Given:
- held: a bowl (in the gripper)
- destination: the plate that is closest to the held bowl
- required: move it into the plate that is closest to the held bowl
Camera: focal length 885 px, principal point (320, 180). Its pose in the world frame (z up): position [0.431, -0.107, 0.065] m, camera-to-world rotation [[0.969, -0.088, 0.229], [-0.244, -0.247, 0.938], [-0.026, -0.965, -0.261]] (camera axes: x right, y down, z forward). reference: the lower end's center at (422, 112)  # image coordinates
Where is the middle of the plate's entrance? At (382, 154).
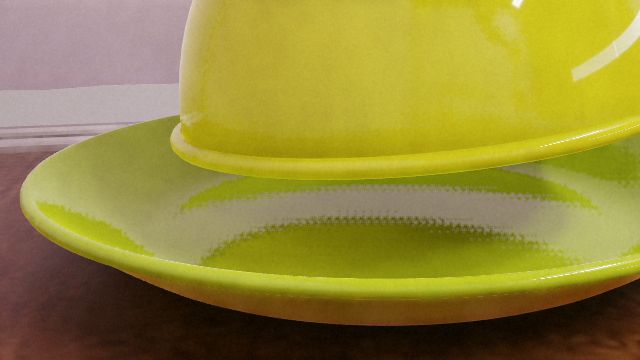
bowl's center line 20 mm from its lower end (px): (414, 25)
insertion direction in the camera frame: [0.03, 0.97, 0.26]
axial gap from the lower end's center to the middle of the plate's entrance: 7.7 mm
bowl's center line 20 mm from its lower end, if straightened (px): (422, 25)
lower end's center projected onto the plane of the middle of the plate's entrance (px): (422, 144)

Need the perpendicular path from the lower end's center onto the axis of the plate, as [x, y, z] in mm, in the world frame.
[-11.5, -5.8, 0.0]

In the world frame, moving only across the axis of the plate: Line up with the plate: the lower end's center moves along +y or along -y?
-y

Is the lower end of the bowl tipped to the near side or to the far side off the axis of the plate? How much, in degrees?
0 degrees

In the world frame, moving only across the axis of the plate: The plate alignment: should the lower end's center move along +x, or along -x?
-x

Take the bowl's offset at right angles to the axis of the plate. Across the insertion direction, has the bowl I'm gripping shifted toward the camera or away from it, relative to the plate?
It has shifted away from the camera.

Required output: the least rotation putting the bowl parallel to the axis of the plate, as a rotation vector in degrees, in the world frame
[2, 5, 0]

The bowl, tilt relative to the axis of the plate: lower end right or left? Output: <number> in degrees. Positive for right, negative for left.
+5

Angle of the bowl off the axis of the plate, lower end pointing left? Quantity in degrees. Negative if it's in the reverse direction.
-5
